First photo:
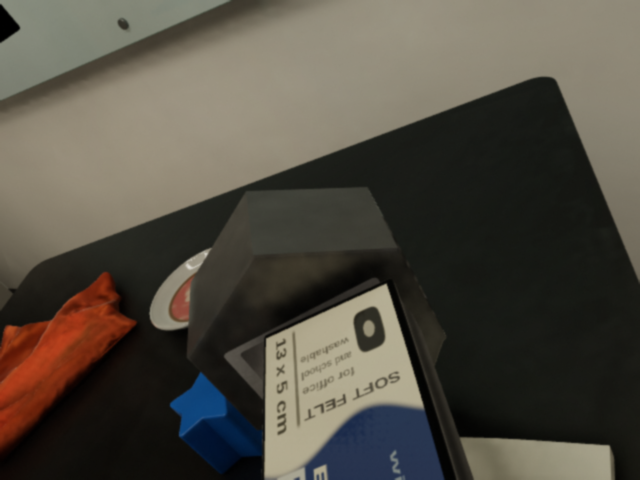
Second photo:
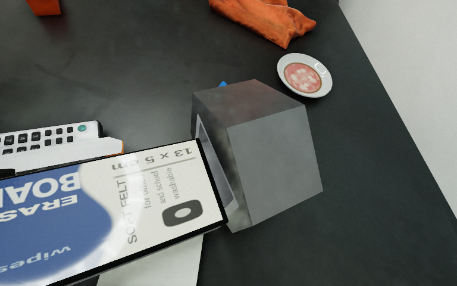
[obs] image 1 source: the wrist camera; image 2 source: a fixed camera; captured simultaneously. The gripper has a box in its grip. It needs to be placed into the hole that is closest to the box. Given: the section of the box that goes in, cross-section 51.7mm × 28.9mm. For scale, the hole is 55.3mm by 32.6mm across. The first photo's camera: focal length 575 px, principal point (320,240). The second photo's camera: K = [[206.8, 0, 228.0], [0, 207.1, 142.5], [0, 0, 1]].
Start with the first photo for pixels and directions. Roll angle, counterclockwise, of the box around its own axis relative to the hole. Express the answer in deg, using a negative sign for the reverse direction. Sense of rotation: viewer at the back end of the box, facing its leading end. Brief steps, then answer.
Across its leading end, its midline runs from (281,360) to (407,304)
Matched to the hole, that would run from (282,360) to (407,303)
So it's rolled about 1° clockwise
=> -1

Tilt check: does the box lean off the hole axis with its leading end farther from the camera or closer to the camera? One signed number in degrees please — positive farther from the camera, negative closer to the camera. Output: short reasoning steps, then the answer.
Leading end at (343,332)
50 mm back along its center line: (362,442)
If it were straight, that would be at (375,444)
The difference has a component of 4.8 px closer to the camera
At about 2.16 px/mm, that's 4.8 / 2.16 = 2.2 mm
Its back end leans asin(2.2 / 50) = 3° that way, so its leading end points farther from the camera
=> 3

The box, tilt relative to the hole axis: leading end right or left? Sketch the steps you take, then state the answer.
Leading end at (343,332)
50 mm back along its center line: (362,442)
If it were straight, that would be at (375,444)
The difference has a component of 12.6 px left
At about 3.4 px/mm, that's 12.6 / 3.4 = 3.7 mm
Its back end leans asin(3.7 / 50) = 4° that way, so its leading end points right
=> right

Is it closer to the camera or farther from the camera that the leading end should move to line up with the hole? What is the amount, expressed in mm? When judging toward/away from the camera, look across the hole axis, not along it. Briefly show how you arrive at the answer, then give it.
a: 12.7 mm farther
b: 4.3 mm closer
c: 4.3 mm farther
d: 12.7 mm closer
The first photo: leading end at (343,332), hole at (321,348)
The second photo: leading end at (209,183), hole at (212,166)
Let g be the gap along the axis, d the offset away from the first photo's camera, and s the offset to the right in the first photo
s ≈ 9.4 mm
In the first photo it looks -3.5 mm out along the axis: 0.69 g + 0.72 d - 0.02 s = -3.5
In the second photo it looks 5.3 mm out along the axis: 0.97 g + 0.23 d = 5.3
Solving: g = 8.5 mm, d = -12.7 mm
=> a

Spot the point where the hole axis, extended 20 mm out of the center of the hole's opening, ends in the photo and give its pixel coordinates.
(330,385)

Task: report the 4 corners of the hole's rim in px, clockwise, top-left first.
(239,353), (366,288), (400,342), (280,401)

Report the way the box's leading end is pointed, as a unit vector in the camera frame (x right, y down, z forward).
[-0.08, -0.51, 0.86]

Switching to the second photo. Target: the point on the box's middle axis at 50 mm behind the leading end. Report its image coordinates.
(120,210)

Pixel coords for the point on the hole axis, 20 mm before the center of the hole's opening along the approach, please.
(185,176)

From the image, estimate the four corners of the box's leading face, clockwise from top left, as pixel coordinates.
(200,136), (229,222), (218,228), (195,155)

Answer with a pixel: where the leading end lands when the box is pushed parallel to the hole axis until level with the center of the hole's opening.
(222,178)

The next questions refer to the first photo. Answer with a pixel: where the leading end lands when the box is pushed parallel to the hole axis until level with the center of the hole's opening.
(339,318)

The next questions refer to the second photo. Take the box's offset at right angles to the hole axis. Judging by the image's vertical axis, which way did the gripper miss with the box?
Down

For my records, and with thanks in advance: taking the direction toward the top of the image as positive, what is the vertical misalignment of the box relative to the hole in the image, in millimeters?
-9.7 mm
